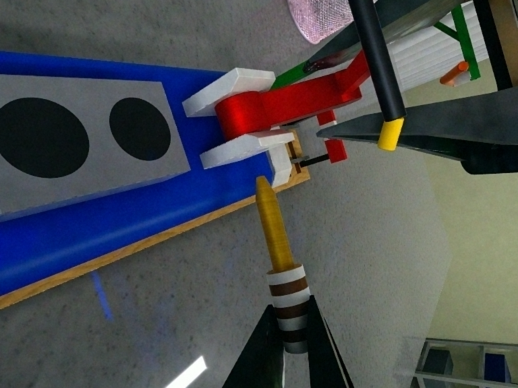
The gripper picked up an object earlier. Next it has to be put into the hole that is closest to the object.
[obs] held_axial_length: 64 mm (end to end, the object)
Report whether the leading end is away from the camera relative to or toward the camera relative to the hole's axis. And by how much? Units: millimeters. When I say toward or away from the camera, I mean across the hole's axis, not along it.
Unclear from this view: somewhere between 15 mm toward and 11 mm away. A closer look or another angle would help.

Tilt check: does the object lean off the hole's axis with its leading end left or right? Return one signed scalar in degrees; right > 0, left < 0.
+2

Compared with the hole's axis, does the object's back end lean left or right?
Left

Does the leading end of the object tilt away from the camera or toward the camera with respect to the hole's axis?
Away
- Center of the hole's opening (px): (254, 152)
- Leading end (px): (260, 176)
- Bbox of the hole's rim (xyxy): [241, 148, 267, 156]
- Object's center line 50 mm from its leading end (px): (294, 307)
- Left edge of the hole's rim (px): (241, 156)
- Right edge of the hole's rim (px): (267, 148)
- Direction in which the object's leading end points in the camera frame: [-0.25, -0.96, 0.12]
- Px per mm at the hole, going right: 2.7
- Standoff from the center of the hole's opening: 9 mm
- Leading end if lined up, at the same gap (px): (261, 176)
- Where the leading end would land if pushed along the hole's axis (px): (253, 152)
